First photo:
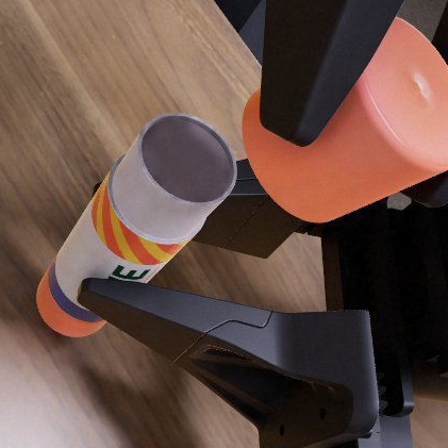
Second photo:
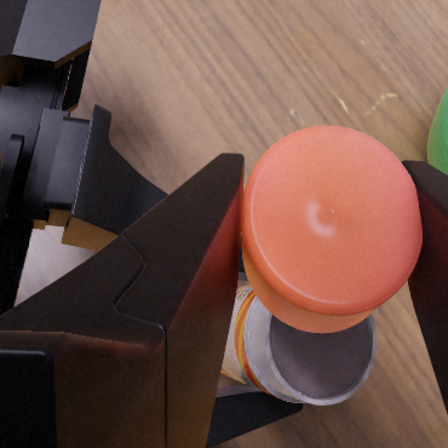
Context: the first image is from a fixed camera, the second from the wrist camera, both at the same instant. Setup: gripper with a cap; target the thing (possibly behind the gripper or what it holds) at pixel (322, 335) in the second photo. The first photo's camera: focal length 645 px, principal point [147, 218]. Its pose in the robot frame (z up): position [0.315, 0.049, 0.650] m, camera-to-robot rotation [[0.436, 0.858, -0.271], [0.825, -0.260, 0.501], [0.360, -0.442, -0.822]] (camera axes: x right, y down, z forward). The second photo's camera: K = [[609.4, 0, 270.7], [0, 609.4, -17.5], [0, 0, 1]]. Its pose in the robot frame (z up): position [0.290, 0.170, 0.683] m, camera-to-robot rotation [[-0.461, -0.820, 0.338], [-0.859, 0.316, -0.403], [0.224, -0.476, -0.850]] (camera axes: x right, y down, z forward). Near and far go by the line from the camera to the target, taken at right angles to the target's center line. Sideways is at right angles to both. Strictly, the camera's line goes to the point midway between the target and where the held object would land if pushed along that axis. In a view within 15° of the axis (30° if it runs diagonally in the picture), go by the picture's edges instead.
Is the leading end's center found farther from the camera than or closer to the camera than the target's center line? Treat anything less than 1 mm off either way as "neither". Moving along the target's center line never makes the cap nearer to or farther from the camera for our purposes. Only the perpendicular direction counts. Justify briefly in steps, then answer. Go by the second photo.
The second photo: leading end at [318, 245], target at [322, 335]
The first photo: leading end at [299, 151], target at [188, 157]
Let g be the gap along the axis, d the offset away from the second photo's camera, and s the offset downward in the second photo
s ≈ -15.3 mm
In the second photo it looks -0.7 mm out along the axis: 0.29 g + 0.94 d + 0.17 s = -0.7
In the first photo it looks 13.2 mm out along the axis: 0.66 g - 0.48 d + 0.58 s = 13.2
Solving: g = 28.5 mm, d = -6.8 mm
=> closer

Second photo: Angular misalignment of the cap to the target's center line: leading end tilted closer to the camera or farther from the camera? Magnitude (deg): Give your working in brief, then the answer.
Leading end at [318, 245]
20 mm back along its center line: [329, 218]
If it were straight, that would be at [356, 231]
The difference has a component of 23.0 px closer to the camera
At about 6.19 px/mm, that's 23.0 / 6.19 = 3.7 mm
Its back end leans asin(3.7 / 20) = 11° that way, so its leading end points farther from the camera
=> 11° farther

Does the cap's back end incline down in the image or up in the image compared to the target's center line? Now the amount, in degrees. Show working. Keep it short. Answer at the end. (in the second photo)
Leading end at [318, 245]
20 mm back along its center line: [329, 218]
If it were straight, that would be at [356, 231]
The difference has a component of 15.9 px up in the image
At about 7.08 px/mm, that's 15.9 / 7.08 = 2.2 mm
Its back end leans asin(2.2 / 20) = 6° that way, so its leading end points down in the image
=> 6° up

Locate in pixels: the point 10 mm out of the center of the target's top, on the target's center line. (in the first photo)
[208, 132]

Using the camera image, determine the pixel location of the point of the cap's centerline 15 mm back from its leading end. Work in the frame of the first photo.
[365, 115]

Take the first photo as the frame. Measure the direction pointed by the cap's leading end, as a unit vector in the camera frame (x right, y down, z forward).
[-0.54, 0.32, 0.78]

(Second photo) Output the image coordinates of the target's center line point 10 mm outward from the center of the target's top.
[337, 335]

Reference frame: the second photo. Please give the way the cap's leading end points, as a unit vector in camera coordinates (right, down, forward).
[-0.02, 0.56, 0.83]

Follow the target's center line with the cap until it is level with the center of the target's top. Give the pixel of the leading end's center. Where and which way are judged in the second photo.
[280, 259]

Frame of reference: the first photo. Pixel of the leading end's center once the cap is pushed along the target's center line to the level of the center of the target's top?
[227, 220]

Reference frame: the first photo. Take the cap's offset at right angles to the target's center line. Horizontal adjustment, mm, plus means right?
-15.7 mm

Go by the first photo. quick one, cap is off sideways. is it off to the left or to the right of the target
to the right

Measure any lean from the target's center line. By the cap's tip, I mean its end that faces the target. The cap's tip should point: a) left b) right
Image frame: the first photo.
b

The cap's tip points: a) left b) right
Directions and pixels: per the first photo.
a
